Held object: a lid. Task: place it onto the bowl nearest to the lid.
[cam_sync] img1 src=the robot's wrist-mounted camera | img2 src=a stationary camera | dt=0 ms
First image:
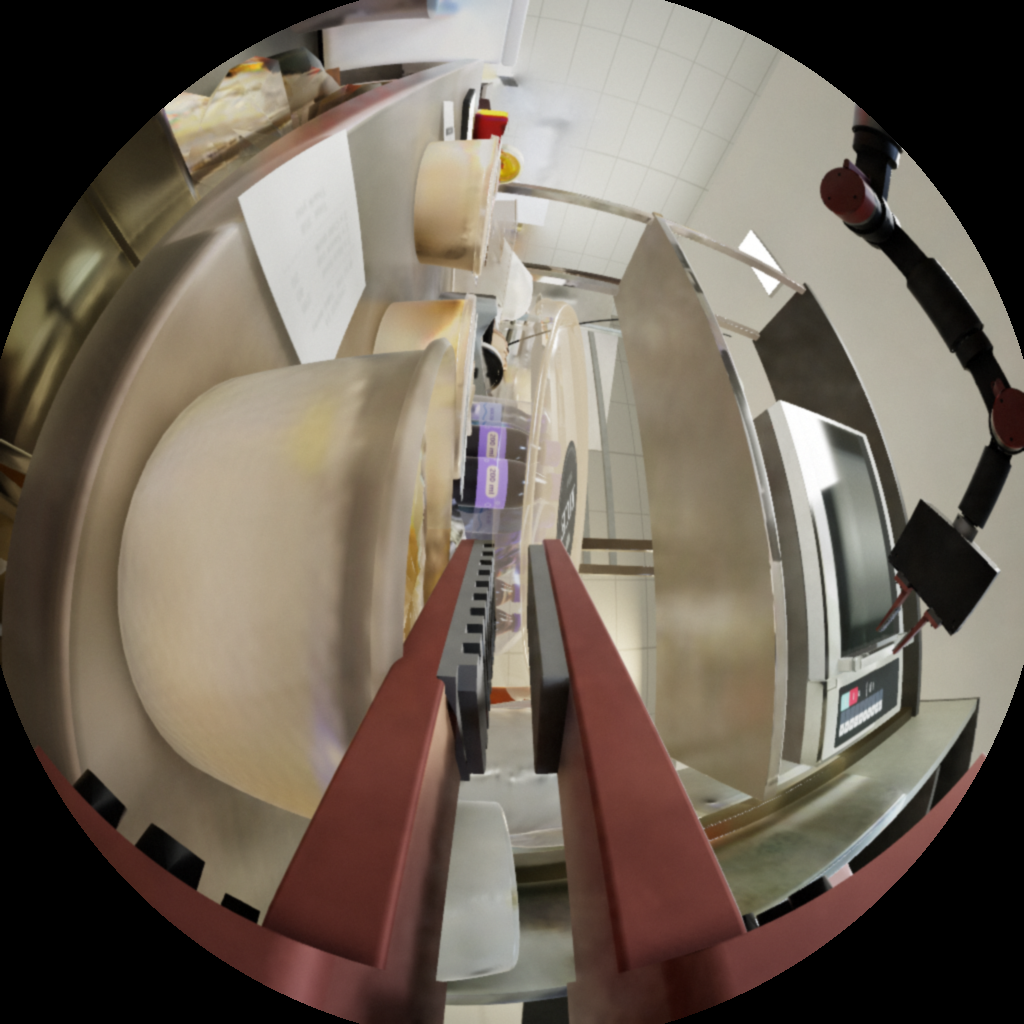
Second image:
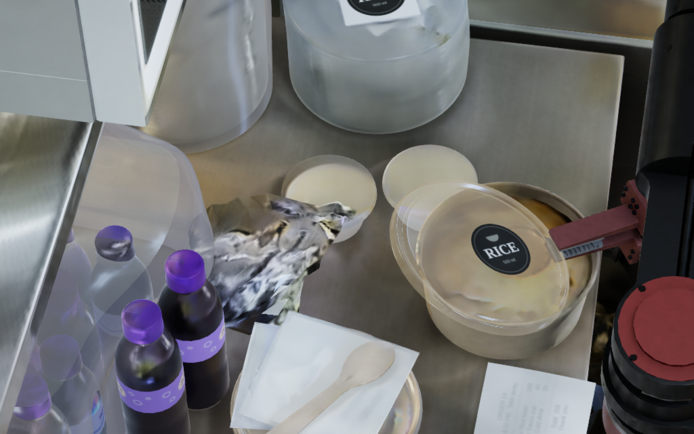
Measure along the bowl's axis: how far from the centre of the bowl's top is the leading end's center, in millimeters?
40.9 mm
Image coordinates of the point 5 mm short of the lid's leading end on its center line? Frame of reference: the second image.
(482, 252)
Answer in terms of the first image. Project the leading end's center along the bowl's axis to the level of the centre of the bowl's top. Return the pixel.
(448, 494)
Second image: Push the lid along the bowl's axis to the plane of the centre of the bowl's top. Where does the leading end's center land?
(477, 289)
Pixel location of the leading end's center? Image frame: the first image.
(555, 501)
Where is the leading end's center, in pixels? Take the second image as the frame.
(479, 257)
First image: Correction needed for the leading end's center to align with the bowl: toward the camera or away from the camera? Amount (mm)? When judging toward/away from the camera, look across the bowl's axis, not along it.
27.0 mm toward
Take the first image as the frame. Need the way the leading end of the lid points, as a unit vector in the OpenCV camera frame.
[-0.96, -0.08, 0.27]
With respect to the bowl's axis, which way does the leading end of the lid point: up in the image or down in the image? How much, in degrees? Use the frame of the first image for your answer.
3° up
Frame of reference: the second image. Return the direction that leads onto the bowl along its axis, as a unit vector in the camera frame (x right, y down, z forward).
[0.01, 0.62, 0.78]
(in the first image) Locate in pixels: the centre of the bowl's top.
(439, 598)
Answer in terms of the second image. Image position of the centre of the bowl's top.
(507, 251)
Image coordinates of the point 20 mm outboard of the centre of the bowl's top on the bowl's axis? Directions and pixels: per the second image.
(508, 236)
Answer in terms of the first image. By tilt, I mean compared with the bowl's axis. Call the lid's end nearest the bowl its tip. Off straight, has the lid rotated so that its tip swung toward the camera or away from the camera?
Away from the camera
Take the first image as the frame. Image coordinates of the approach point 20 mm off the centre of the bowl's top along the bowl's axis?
(505, 601)
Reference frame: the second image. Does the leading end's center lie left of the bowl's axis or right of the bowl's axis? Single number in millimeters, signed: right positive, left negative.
-21.2
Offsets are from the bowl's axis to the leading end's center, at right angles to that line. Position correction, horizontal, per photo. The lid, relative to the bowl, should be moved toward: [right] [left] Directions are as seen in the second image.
Right
